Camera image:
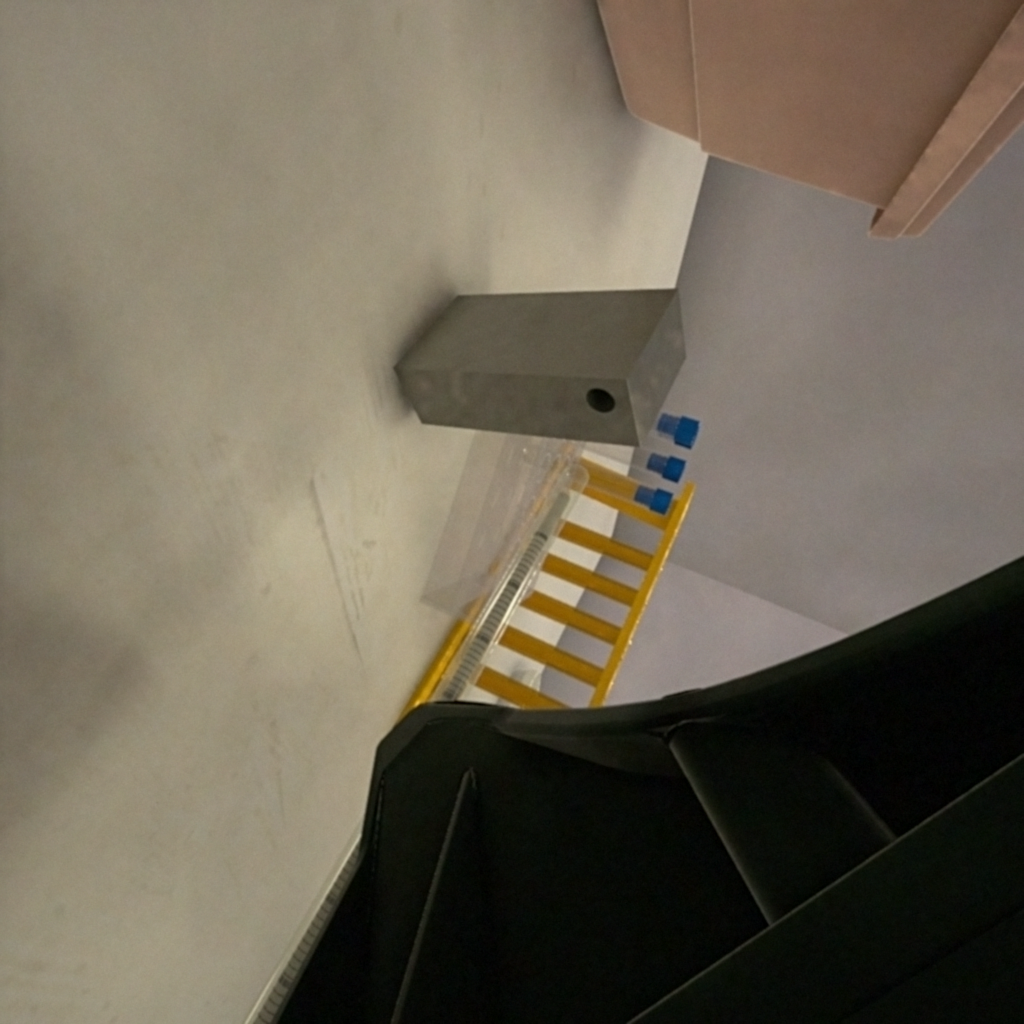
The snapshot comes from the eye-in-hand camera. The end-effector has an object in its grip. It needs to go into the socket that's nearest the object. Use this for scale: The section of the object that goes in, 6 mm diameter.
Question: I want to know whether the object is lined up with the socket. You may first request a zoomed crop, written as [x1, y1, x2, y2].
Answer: [470, 330, 730, 590]
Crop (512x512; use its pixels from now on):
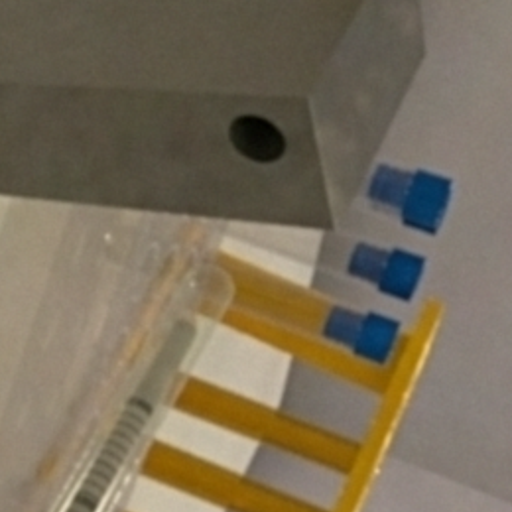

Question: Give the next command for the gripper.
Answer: Swing the object's back end 9° to the near side, pivoting on its leading end. Move the object 0.39 cm left and 0.66 cm to the far side. Then guide it straight in.
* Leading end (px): [216, 273]
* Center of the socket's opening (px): [256, 139]
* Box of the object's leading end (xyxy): [194, 257, 238, 288]
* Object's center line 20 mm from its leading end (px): [137, 412]
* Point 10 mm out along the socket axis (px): [228, 188]
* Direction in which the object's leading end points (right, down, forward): [0.48, -0.79, 0.38]
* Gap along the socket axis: 2.79 cm
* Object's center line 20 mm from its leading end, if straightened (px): [144, 401]
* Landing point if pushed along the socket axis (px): [301, 122]
